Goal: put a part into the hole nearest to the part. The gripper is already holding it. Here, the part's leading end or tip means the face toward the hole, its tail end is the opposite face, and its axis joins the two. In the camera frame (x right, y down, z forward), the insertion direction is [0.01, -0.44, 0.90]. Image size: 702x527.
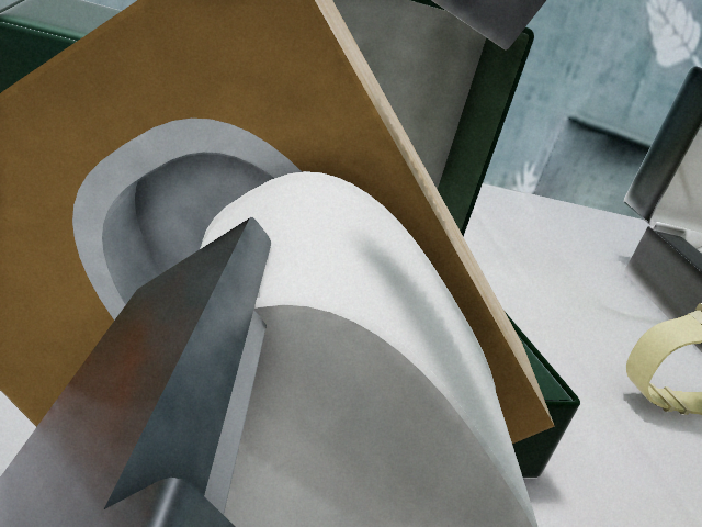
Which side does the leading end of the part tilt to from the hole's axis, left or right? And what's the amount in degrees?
Left, 1°
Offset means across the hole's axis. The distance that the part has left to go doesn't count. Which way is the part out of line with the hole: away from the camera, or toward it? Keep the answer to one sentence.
It is out of line toward the camera.
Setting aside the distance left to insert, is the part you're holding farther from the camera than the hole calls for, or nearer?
Nearer
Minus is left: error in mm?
19 mm
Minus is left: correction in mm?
-19 mm
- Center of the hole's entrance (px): (262, 324)
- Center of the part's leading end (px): (357, 342)
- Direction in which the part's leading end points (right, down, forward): [0.00, -0.45, 0.89]
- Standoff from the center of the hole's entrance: 13 mm
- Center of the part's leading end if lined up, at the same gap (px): (253, 360)
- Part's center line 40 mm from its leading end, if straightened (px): (355, 506)
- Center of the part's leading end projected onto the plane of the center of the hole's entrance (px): (357, 306)
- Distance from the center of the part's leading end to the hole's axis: 20 mm
